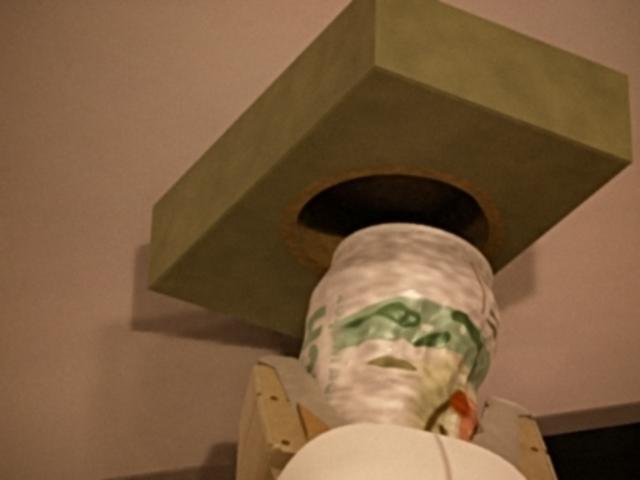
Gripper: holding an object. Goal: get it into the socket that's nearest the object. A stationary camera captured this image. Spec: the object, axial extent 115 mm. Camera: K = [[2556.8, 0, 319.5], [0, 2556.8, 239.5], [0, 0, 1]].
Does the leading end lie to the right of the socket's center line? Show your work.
Leading end at (412, 270), socket at (393, 229)
Gap along the axis ≈ 10.5 mm
Pushed straight in, it lands at (412, 244)
Its miss has a component of 19.2 px to the right
Scale that way ≈ 2.95 px/mm
Offset = 19.2 / 2.95 = 6.5 mm
Final answer: yes
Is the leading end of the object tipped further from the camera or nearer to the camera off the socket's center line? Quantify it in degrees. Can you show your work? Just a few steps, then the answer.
Leading end at (412, 270)
50 mm back along its center line: (393, 394)
If it were straight, that would be at (412, 399)
The difference has a component of 3.6 px nearer to the camera
At about 1.52 px/mm, that's 3.6 / 1.52 = 2.4 mm
Its back end leans asin(2.4 / 50) = 3° that way, so its leading end points further from the camera
Final answer: further, 3°
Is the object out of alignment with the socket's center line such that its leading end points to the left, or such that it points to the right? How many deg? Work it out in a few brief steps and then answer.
Leading end at (412, 270)
50 mm back along its center line: (393, 394)
If it were straight, that would be at (412, 399)
The difference has a component of 18.3 px to the left
At about 3.06 px/mm, that's 18.3 / 3.06 = 6.0 mm
Its back end leans asin(6.0 / 50) = 7° that way, so its leading end points to the right
Final answer: right, 7°
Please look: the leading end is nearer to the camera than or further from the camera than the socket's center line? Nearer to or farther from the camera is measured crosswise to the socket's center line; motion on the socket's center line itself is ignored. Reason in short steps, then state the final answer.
Leading end at (412, 270), socket at (393, 229)
Gap along the axis ≈ 10.5 mm
Pushed straight in, it lands at (412, 244)
Its miss has a component of 14.8 px further from the camera
Scale that way ≈ 1.62 px/mm
Offset = 14.8 / 1.62 = 9.1 mm
Final answer: further
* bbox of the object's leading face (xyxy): [332, 222, 492, 317]
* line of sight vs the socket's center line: 56°
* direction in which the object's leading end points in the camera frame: [0.14, -0.80, 0.58]
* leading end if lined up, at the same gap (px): (393, 256)
